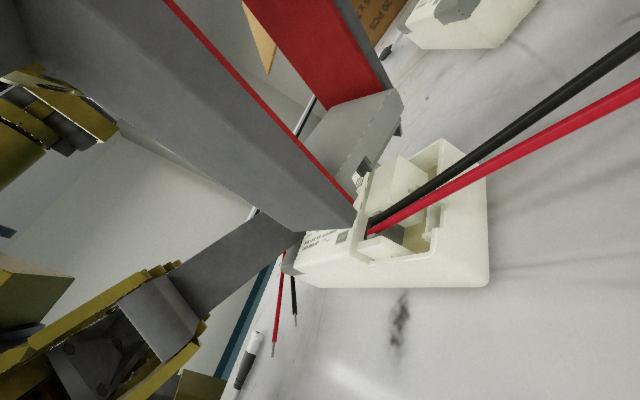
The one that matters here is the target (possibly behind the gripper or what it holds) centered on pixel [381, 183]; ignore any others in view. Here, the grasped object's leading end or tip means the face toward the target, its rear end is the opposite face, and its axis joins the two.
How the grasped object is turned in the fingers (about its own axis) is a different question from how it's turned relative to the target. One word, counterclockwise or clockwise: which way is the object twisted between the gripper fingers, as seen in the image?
clockwise
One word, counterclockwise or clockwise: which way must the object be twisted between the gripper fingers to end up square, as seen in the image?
counterclockwise
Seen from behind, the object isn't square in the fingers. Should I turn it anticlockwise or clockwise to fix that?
anticlockwise
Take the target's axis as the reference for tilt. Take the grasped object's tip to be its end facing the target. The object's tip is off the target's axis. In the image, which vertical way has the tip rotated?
Down
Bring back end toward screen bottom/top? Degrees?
Toward screen bottom, 20°
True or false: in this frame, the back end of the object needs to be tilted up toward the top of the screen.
False
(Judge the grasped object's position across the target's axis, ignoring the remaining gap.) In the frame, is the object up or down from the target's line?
It's down from the line in the frame.
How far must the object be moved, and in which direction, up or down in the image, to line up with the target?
2 mm up
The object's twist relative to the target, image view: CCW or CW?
CW
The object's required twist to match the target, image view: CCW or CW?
CCW
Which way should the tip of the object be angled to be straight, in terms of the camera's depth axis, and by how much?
Toward the camera, 19°
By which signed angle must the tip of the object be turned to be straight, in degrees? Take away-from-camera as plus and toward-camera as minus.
-19°
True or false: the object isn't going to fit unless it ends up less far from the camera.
True
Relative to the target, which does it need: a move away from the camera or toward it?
toward
